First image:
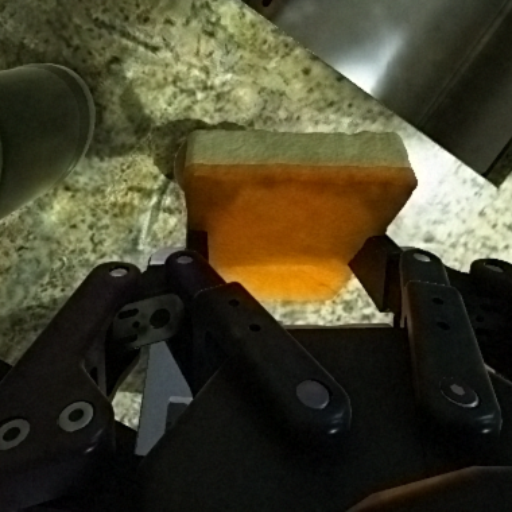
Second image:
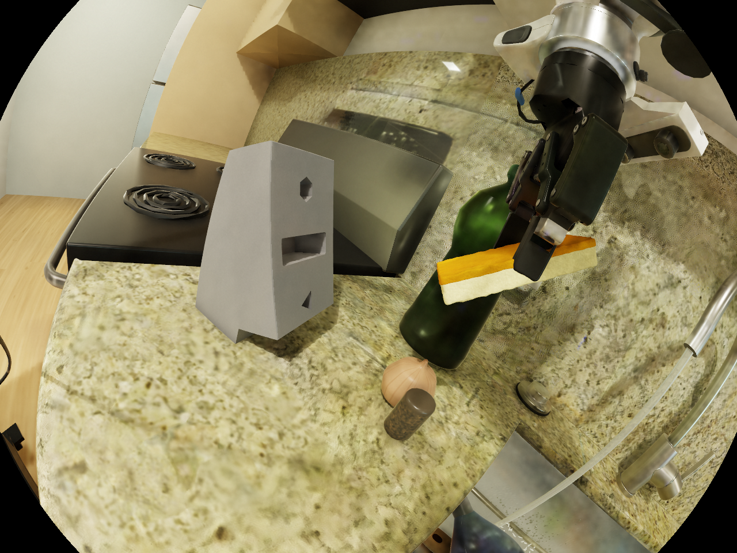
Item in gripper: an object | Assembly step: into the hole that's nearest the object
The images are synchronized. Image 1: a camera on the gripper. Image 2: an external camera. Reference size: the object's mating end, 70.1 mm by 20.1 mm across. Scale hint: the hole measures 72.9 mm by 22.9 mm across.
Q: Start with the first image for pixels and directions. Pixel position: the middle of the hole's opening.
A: x=222, y=418

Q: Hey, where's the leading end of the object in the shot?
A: x=264, y=281

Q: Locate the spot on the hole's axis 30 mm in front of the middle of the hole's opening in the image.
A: x=229, y=396

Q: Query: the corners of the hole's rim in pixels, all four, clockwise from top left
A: x=168, y=396, x=275, y=401, x=280, y=442, x=164, y=437

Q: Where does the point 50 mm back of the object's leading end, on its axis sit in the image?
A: x=275, y=242

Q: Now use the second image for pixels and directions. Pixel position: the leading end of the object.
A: x=439, y=280

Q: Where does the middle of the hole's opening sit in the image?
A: x=306, y=247

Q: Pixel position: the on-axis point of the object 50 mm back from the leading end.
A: x=502, y=265

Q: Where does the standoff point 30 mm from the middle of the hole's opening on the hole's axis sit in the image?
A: x=335, y=249

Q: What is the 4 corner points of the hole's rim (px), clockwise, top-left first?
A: x=281, y=238, x=325, y=231, x=325, y=253, x=282, y=267

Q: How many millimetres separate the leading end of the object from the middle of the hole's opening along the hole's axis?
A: 118.8 mm

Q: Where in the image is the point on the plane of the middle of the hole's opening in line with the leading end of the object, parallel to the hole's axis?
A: x=303, y=266

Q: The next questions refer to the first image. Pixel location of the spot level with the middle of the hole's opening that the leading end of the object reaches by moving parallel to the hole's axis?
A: x=230, y=390

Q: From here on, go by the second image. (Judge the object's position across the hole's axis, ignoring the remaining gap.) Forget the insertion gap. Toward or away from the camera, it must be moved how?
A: Away from the camera

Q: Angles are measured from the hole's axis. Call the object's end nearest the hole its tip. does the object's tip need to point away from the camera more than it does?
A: yes

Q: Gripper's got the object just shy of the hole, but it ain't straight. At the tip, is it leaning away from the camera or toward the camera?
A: Toward

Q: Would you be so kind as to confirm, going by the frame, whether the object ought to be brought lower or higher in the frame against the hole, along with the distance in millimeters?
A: Higher, 17.8 mm

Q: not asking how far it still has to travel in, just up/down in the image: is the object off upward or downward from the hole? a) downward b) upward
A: a

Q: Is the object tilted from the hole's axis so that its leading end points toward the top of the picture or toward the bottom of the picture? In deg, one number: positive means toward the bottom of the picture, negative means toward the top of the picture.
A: 19

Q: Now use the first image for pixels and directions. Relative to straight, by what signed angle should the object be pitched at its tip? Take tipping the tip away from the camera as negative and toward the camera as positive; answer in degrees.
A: +19°
